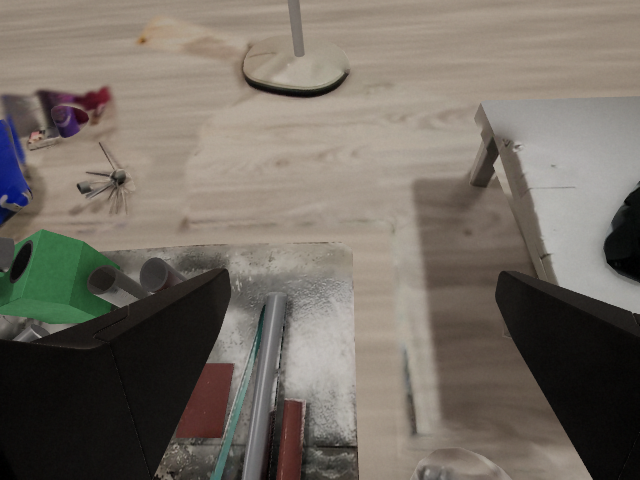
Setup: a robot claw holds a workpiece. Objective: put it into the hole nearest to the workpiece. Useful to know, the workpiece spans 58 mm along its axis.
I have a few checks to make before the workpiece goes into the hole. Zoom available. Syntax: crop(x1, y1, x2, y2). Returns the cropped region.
crop(0, 200, 100, 300)
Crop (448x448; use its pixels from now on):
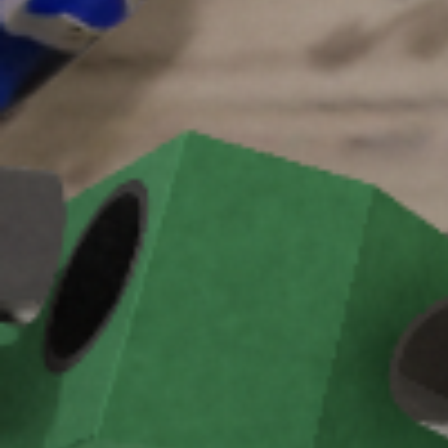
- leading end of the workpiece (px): x=38, y=247
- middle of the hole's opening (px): x=95, y=274
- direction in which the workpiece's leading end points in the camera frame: [0.55, 0.13, 0.82]
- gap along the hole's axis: 11.4 mm
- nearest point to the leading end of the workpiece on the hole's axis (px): x=32, y=260
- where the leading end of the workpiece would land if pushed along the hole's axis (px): x=101, y=261

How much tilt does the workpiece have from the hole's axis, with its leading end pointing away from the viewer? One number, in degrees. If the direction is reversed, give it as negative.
0

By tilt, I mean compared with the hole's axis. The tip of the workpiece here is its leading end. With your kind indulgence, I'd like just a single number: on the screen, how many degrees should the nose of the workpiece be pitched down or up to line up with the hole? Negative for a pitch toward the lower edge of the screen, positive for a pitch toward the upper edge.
-11°

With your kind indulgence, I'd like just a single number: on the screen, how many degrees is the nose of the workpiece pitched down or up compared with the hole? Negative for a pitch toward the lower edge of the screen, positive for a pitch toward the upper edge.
+11°

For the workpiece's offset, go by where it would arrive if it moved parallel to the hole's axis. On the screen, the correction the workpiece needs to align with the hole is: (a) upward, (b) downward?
(b) downward

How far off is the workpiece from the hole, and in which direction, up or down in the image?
3.0 mm up
